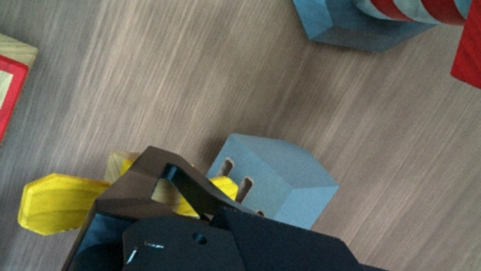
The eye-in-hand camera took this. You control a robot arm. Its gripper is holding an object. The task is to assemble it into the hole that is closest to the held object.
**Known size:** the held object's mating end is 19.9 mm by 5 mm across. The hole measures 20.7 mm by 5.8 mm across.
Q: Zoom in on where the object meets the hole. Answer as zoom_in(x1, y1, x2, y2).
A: zoom_in(130, 121, 280, 271)
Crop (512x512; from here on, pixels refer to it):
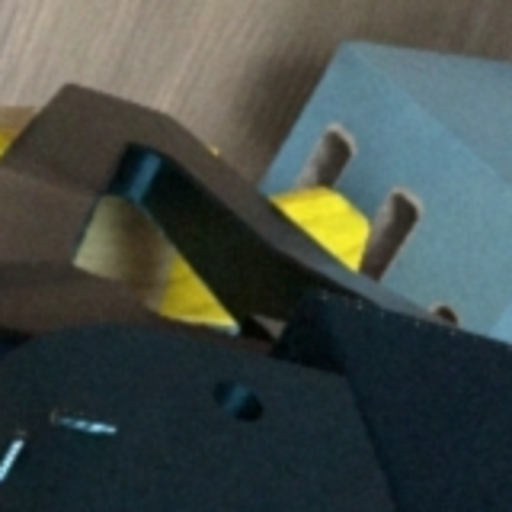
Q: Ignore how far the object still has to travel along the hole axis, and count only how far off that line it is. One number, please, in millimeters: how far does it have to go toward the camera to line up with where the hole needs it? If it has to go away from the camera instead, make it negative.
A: +2 mm
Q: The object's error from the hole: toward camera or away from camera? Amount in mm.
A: Away from camera, 2 mm.
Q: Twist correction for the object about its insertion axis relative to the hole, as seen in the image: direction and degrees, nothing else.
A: clockwise 18°
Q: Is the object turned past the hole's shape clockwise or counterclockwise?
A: counterclockwise
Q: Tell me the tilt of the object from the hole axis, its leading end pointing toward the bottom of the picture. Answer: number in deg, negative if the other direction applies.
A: +1
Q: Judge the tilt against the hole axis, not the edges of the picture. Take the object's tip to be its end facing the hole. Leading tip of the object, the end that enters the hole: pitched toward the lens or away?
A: Toward the lens
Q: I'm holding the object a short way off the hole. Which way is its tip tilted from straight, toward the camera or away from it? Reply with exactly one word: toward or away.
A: toward
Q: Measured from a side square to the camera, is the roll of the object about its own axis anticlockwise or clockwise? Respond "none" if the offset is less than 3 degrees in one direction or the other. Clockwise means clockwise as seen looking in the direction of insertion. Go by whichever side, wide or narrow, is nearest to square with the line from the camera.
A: Clockwise
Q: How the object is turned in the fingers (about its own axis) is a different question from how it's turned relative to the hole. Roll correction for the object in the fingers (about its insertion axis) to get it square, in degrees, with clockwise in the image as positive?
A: 18°
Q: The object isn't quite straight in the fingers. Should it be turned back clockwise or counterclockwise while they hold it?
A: It should be turned back clockwise, 18 degrees.
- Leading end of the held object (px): (351, 258)
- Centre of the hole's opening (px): (372, 258)
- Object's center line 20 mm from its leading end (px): (249, 262)
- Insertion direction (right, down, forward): [0.59, 0.08, 0.80]
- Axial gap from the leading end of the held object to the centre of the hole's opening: 3 mm
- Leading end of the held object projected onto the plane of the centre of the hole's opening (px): (362, 257)
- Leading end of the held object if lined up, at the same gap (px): (361, 259)
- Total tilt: 4 degrees
